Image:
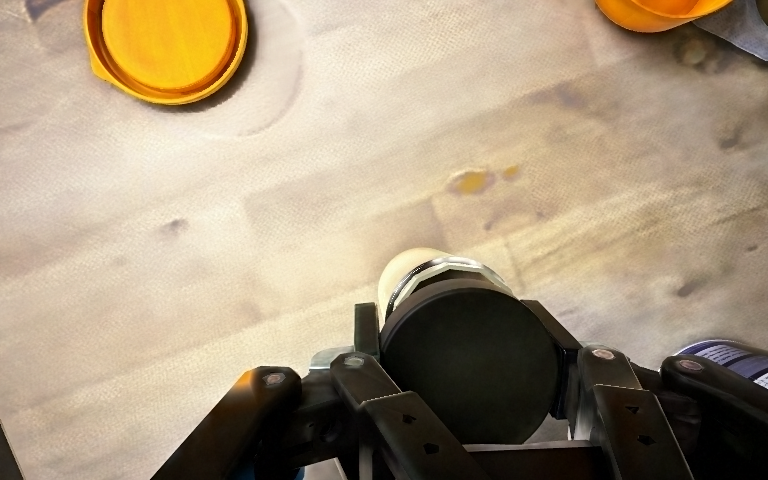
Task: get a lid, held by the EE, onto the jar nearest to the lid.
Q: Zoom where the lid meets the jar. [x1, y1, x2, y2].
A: [280, 170, 590, 480]
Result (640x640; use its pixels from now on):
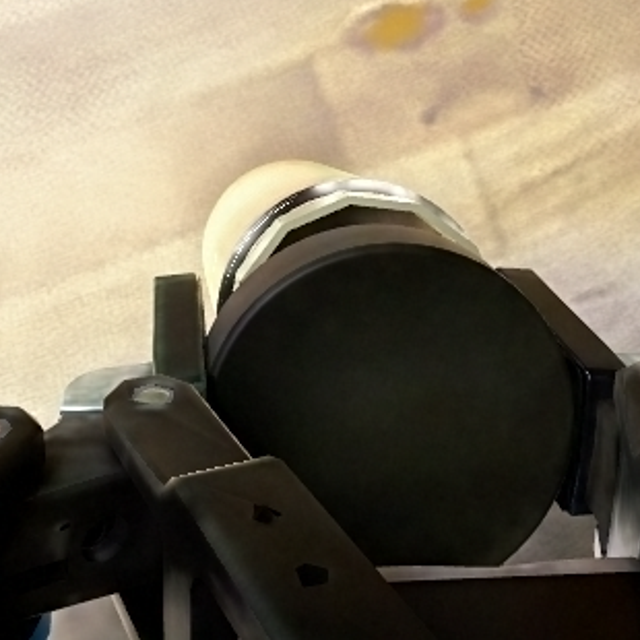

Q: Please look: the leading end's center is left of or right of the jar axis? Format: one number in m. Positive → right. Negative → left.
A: -0.0031

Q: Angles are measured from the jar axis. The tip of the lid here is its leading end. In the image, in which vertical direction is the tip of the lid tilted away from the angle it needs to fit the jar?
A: Up

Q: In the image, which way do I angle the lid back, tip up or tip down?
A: Tip down

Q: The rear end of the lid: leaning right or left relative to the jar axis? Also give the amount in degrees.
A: Right, 1 degree

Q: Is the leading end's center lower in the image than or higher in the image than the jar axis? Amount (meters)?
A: Lower, 0.0049 m

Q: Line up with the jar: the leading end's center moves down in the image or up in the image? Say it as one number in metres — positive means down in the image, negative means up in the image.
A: -0.0049

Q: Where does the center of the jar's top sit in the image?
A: (367, 332)

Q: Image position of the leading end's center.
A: (369, 395)

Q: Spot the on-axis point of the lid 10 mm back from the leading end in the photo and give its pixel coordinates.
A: (385, 423)

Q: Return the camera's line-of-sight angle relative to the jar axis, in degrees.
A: 17 degrees

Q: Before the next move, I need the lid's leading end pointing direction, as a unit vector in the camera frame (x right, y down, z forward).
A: [-0.05, -0.13, 0.99]

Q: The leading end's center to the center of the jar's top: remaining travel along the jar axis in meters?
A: 0.0183 m

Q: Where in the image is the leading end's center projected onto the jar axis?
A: (391, 361)

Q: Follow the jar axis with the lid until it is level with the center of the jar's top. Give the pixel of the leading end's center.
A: (348, 362)

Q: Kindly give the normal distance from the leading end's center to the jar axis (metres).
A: 0.0058 m
